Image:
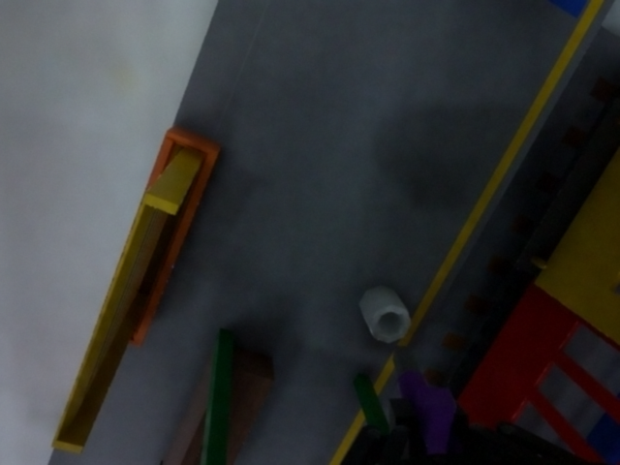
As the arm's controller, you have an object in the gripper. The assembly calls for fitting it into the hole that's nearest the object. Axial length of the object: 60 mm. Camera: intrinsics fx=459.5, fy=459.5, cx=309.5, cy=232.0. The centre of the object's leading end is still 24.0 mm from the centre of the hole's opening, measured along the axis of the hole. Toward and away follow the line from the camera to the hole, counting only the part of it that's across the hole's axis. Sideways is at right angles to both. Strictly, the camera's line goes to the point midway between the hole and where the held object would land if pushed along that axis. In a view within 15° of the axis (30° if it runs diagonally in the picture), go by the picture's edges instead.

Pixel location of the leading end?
(400, 350)

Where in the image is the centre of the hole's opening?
(390, 324)

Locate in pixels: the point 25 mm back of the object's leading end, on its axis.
(411, 383)

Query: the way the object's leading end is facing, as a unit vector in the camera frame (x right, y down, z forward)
[-0.01, -0.33, 0.94]

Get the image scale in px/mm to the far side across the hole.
1.6

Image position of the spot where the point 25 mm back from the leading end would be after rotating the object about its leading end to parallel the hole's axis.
(418, 382)

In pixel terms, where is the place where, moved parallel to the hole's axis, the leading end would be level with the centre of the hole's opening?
(386, 325)

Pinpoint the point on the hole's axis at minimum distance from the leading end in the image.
(405, 349)

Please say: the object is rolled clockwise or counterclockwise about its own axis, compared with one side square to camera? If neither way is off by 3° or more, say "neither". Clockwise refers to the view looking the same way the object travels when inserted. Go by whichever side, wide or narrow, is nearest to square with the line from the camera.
Clockwise

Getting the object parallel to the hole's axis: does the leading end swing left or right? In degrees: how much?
6° left

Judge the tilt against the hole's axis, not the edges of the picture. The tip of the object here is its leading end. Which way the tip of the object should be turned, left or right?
It should be turned to the left.
